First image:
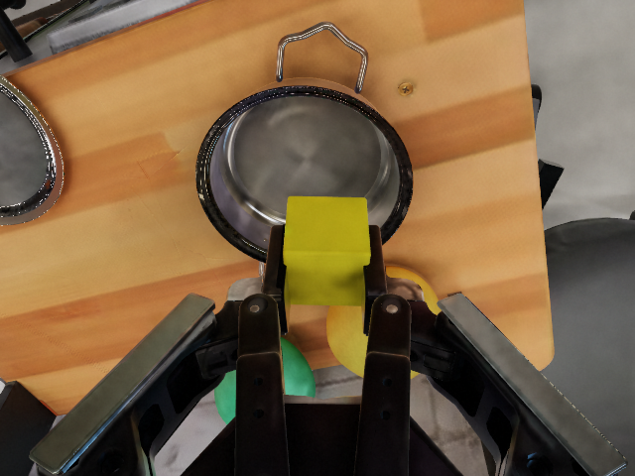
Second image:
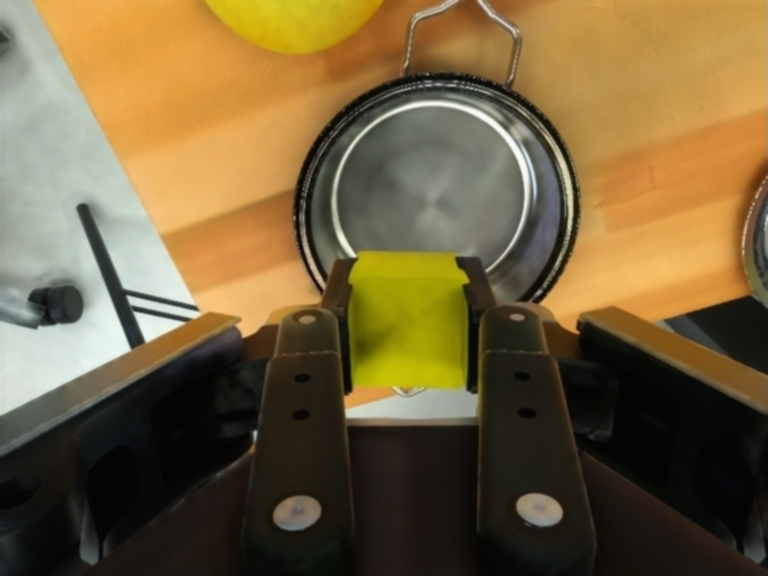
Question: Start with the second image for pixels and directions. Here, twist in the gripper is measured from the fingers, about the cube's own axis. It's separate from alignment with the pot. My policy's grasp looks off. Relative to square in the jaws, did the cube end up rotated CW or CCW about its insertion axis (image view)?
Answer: CW
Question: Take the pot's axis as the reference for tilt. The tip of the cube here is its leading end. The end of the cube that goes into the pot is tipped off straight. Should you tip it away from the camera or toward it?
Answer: toward
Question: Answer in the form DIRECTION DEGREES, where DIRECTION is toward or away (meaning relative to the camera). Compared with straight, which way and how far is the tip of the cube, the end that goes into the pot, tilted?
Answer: away 7
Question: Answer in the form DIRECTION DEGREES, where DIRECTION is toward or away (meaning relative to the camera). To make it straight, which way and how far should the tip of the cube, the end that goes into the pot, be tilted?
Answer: toward 7
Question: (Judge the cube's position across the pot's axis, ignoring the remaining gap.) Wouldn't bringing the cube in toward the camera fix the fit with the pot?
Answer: Yes
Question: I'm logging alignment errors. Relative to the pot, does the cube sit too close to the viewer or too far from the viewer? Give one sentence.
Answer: It sits too far from the viewer.
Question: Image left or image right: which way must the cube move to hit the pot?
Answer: Image right
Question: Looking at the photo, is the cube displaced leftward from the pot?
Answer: Yes
